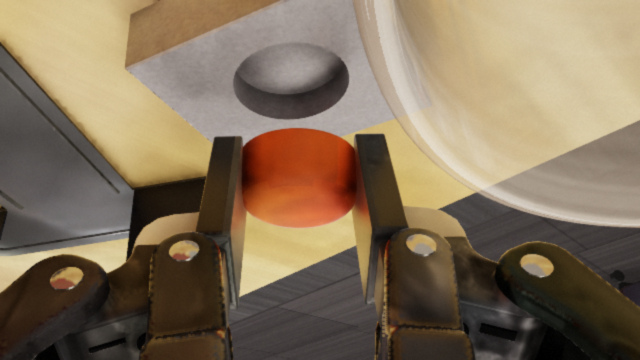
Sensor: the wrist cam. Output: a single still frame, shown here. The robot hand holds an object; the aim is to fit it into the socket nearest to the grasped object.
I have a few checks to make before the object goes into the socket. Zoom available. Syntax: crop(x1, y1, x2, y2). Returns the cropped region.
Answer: crop(160, 0, 430, 270)
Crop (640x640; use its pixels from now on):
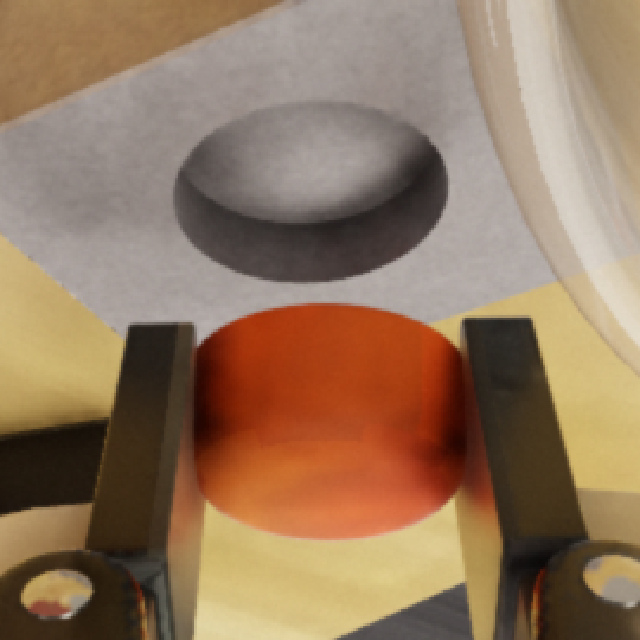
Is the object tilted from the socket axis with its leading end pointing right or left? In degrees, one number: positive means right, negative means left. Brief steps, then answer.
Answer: Leading end at [328, 373]
10 mm back along its center line: [327, 458]
If it were straight, that would be at [336, 455]
The difference has a component of 8.8 px left
At about 9.76 px/mm, that's 8.8 / 9.76 = 0.9 mm
Its back end leans asin(0.9 / 10) = 5° that way, so its leading end points right
Answer: 5
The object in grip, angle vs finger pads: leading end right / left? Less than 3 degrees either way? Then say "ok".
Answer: ok
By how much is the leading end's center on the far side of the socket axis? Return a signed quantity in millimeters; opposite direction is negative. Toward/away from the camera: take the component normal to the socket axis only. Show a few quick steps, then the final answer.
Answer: Leading end at [328, 373], socket at [312, 199]
Gap along the axis ≈ 22.3 mm
Pushed straight in, it lands at [314, 211]
Its miss has a component of 11.4 px away from the camera
Scale that way ≈ 5.74 px/mm
Offset = 11.4 / 5.74 = 2.0 mm
Answer: 2.0
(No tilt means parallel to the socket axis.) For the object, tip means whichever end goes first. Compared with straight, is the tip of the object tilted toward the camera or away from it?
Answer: The tip is tilted 4° toward the camera.
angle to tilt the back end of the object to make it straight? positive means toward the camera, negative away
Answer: +4°
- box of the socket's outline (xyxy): [173, 100, 448, 283]
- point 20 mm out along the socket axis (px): [324, 345]
